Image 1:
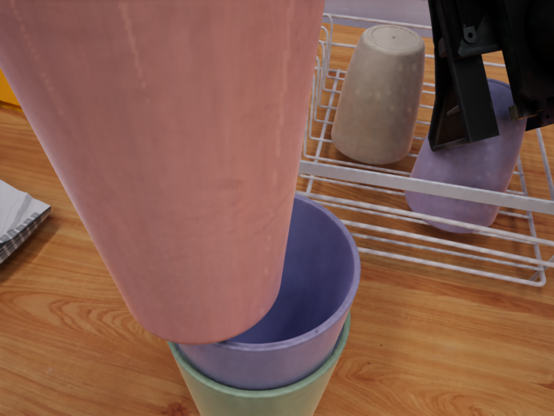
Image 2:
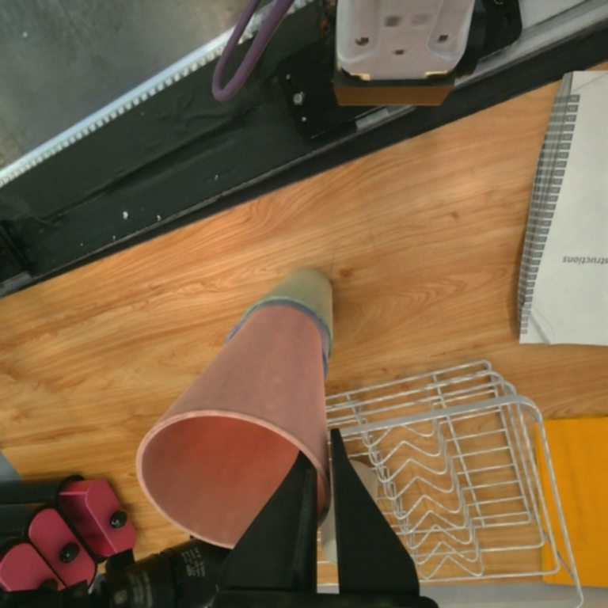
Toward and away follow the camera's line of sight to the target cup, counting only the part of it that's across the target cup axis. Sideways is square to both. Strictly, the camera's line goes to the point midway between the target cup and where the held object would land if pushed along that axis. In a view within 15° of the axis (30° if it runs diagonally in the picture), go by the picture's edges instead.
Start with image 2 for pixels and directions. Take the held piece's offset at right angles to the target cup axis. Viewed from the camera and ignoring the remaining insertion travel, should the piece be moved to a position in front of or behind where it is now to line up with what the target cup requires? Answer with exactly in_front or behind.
behind

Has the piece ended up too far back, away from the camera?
No

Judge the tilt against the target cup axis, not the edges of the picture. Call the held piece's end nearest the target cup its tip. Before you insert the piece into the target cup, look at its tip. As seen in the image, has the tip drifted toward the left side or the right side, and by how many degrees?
The left side, 4 degrees
